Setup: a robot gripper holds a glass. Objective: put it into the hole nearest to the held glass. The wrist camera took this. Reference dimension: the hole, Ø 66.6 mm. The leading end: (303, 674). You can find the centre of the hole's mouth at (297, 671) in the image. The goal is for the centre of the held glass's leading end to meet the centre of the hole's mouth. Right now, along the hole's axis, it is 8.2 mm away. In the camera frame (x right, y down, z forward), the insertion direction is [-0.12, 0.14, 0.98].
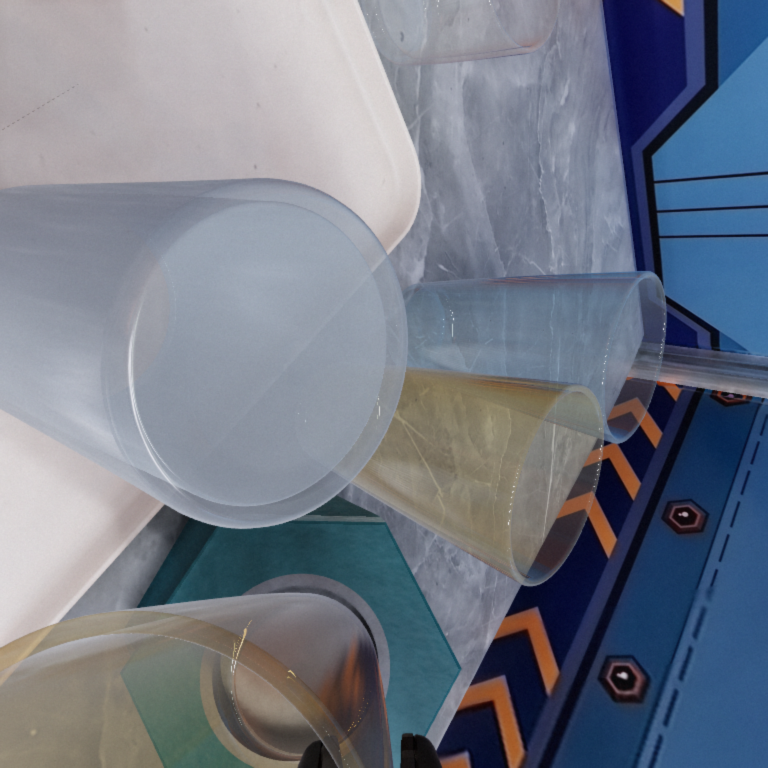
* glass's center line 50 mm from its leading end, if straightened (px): (297, 744)
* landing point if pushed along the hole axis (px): (303, 665)
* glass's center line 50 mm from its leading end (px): (268, 719)
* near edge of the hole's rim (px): (305, 585)

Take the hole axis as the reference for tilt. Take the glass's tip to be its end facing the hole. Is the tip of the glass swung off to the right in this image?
Yes.

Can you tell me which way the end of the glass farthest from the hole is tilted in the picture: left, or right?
Left

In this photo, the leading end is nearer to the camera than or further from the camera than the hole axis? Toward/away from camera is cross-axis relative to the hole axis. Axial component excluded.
nearer
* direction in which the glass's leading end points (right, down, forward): [0.05, 0.27, 0.96]

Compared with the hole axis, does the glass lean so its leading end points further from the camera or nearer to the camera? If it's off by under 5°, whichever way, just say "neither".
further

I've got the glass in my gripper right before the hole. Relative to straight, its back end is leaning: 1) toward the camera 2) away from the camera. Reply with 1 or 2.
1
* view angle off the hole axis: 21°
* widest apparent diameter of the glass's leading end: 170 px
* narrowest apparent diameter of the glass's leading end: 150 px

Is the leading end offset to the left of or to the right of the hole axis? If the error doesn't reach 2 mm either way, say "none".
right

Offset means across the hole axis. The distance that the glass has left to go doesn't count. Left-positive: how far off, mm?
-3 mm
